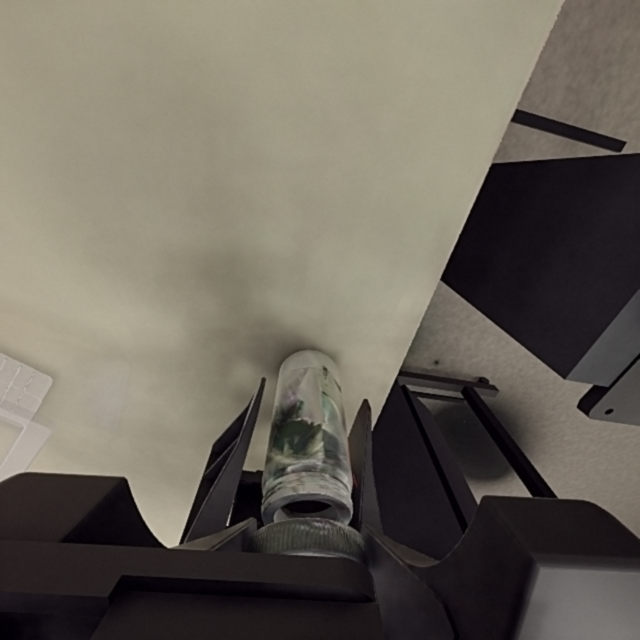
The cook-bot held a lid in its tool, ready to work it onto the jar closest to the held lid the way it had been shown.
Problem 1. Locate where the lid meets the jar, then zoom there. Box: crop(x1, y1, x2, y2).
crop(240, 420, 420, 600)
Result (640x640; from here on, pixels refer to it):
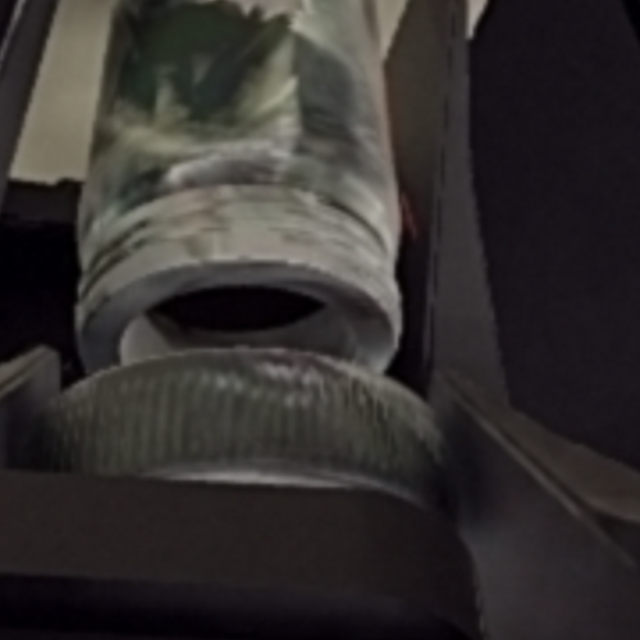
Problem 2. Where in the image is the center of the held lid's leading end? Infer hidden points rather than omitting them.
[236, 453]
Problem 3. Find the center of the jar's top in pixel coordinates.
[238, 351]
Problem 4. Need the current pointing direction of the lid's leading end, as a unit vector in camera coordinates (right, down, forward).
[-0.02, -0.49, 0.87]
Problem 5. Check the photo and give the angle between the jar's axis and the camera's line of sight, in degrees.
64.9°
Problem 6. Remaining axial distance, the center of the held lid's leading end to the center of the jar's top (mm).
14.0 mm
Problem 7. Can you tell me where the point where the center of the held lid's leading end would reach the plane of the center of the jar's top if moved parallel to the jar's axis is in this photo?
[237, 328]
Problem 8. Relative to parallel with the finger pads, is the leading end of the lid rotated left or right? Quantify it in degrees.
Unclear from this view: somewhere between 11.0° left and 29.0° right. I'd look again from closer, or from another side.
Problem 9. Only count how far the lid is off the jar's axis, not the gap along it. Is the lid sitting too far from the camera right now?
No
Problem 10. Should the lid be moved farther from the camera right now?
Yes
